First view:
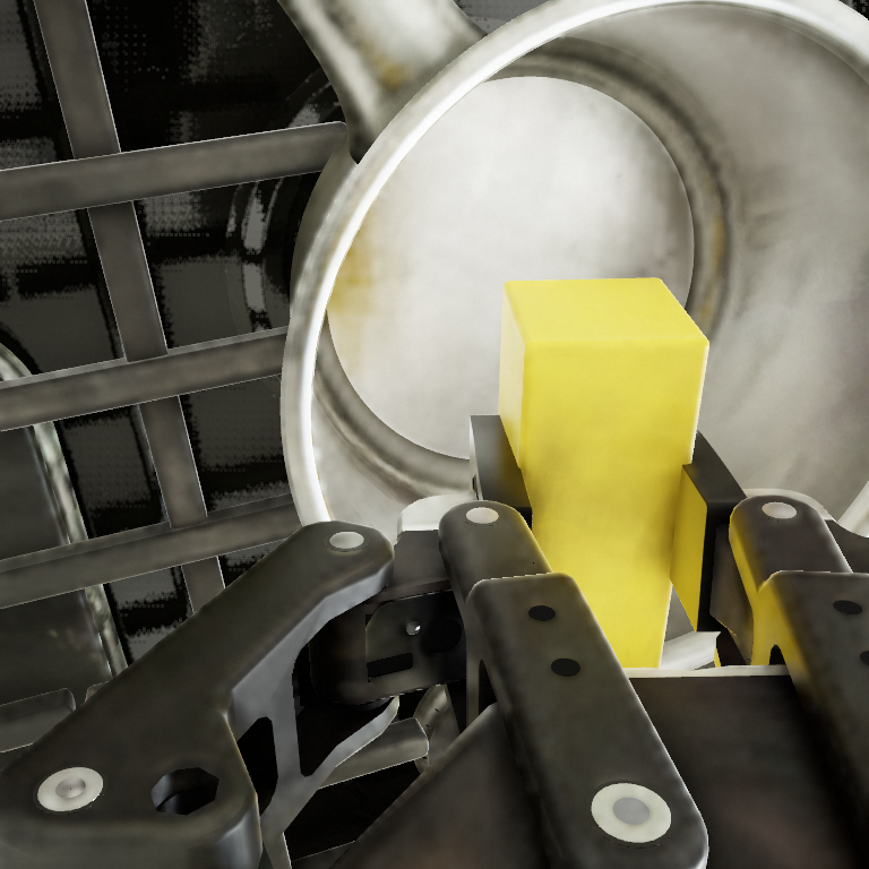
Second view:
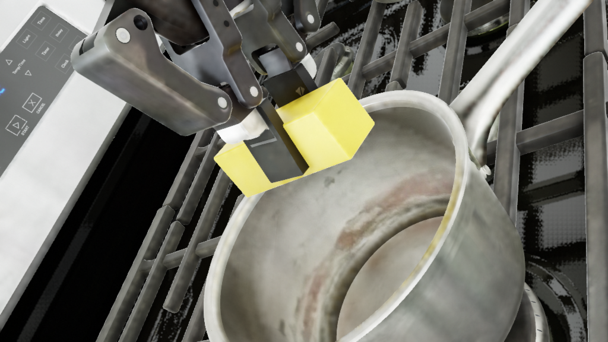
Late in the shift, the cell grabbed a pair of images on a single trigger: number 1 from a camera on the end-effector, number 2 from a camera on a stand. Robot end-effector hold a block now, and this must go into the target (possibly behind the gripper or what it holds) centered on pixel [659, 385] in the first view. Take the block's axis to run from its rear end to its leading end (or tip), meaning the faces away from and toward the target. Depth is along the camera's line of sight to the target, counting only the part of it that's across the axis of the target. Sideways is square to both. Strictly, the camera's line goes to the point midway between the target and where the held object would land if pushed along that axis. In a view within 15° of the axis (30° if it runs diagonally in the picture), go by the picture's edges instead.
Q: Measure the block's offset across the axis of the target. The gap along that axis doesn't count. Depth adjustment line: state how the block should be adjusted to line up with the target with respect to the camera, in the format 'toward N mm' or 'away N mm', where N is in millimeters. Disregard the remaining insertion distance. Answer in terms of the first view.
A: away 12.0 mm
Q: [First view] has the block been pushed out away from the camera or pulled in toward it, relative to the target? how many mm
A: pulled in toward the camera, 12.0 mm
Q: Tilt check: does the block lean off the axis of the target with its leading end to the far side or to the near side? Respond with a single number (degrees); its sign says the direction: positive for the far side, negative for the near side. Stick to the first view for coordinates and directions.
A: 7.9
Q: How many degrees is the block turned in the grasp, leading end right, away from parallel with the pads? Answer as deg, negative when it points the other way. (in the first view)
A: -2.1
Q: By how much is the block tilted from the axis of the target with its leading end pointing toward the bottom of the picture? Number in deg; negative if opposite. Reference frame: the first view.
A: -11.4
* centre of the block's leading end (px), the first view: [566, 471]
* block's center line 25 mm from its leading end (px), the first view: [593, 549]
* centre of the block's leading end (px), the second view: [307, 163]
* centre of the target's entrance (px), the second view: [322, 218]
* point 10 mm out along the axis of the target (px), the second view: [308, 206]
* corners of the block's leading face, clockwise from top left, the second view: [272, 166], [376, 123], [352, 160], [246, 198]
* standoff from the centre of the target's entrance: 13.1 mm
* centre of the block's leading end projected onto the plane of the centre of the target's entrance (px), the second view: [325, 179]
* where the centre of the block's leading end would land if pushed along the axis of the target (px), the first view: [539, 441]
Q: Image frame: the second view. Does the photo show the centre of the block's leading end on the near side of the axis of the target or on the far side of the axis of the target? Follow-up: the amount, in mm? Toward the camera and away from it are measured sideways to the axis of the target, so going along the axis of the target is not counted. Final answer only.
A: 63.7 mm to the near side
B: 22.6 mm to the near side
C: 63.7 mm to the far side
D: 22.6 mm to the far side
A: D
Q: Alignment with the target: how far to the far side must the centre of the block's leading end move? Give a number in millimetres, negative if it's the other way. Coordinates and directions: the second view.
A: -22.6
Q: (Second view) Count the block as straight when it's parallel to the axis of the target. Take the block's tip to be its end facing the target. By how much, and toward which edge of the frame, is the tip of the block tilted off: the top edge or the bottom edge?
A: 9.3° toward the bottom edge
